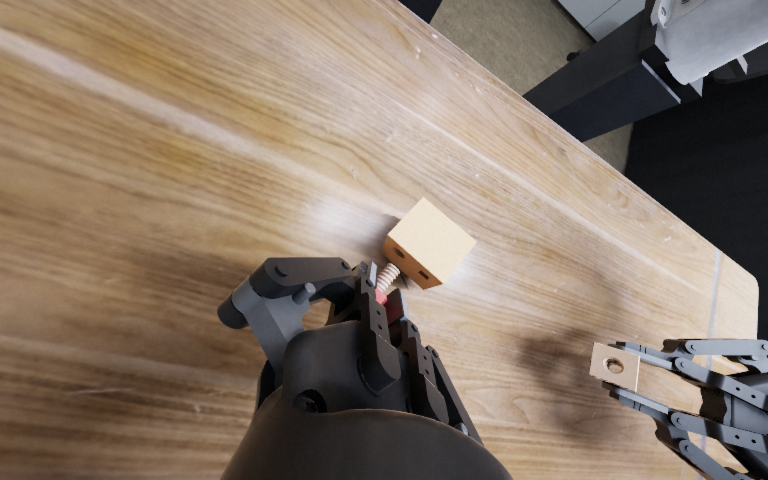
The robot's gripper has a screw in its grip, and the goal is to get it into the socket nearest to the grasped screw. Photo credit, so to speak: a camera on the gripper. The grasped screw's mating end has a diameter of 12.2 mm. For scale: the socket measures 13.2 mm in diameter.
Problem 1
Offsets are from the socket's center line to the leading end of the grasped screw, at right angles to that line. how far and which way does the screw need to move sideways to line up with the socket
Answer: 5.8 mm left
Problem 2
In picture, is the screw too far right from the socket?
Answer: Yes
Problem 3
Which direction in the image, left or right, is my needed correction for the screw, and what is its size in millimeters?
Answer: Left, 5.8 mm
